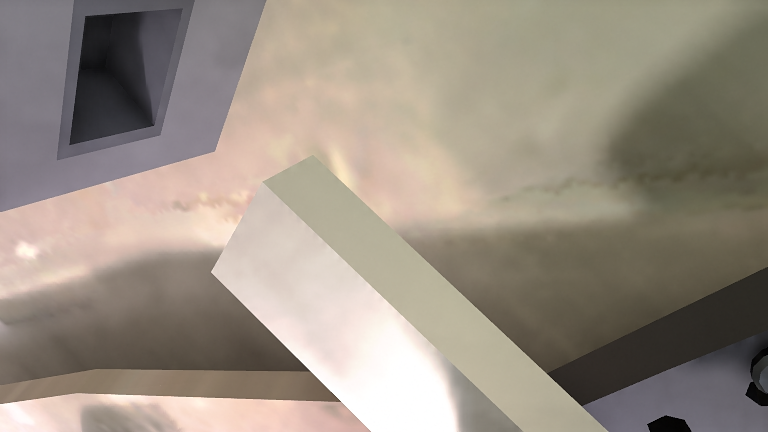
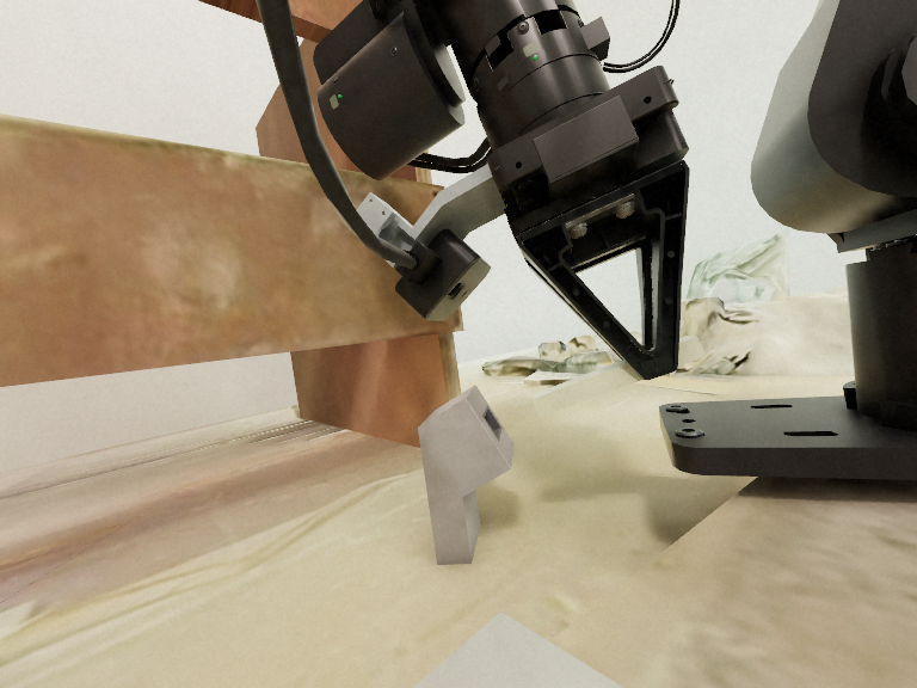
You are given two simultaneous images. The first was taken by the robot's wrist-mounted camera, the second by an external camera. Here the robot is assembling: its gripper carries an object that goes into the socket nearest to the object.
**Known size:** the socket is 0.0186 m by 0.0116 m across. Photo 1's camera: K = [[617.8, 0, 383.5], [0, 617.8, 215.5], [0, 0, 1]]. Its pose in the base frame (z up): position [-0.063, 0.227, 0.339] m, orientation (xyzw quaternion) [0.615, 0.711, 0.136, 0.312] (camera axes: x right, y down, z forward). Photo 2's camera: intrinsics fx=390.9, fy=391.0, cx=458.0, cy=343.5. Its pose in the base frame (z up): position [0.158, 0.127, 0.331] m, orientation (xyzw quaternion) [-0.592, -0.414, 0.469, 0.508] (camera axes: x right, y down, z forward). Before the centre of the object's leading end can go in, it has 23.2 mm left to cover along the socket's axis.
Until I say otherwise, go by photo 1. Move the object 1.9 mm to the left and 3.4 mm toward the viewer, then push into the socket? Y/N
No. Swing the object's tail end 6° to the left and 9° toward the viewer, pivoting on its leading end. Turn it 4° anticlockwise, as seen from its tail end. Then make that move, and guide it straight in.

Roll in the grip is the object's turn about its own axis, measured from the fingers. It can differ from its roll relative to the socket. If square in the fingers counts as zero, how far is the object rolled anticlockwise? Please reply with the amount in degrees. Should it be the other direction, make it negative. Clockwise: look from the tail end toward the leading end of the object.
1
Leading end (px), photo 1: (261, 214)
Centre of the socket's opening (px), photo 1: (124, 78)
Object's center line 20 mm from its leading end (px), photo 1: (387, 336)
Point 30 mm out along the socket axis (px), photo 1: (277, 260)
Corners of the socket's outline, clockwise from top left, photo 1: (85, 16), (182, 8), (154, 125), (69, 145)
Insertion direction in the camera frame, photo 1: [-0.65, -0.70, 0.27]
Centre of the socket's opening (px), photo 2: (492, 422)
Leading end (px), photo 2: (536, 405)
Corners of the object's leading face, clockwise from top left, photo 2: (533, 394), (540, 410), (539, 417), (531, 399)
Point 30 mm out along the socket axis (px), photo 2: (544, 391)
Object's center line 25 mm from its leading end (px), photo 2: (585, 386)
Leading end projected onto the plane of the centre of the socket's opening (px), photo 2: (496, 429)
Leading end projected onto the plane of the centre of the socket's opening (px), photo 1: (149, 83)

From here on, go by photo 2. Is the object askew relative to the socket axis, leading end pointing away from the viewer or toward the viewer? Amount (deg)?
Away, 1°

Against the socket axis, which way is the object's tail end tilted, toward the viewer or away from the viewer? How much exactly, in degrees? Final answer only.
Toward, 1°
